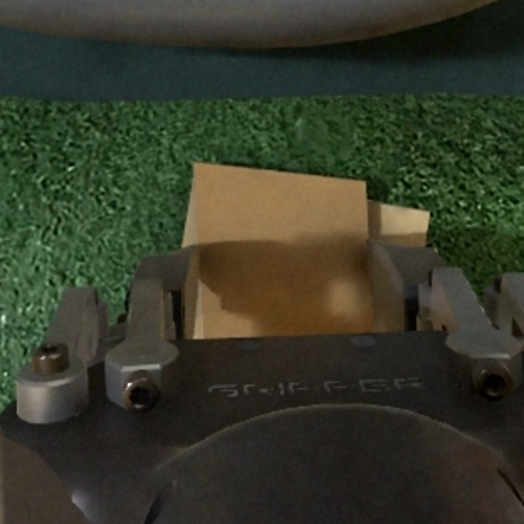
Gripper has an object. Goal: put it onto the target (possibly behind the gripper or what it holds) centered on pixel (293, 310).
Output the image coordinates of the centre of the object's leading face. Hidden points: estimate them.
(281, 259)
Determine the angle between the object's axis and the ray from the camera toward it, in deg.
11°
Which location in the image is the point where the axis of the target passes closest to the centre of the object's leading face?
(294, 314)
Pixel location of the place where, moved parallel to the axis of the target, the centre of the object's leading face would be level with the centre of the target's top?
(280, 256)
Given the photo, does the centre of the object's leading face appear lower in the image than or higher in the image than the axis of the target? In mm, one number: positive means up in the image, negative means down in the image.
16.0
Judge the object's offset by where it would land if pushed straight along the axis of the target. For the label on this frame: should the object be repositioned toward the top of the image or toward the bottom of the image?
Bottom
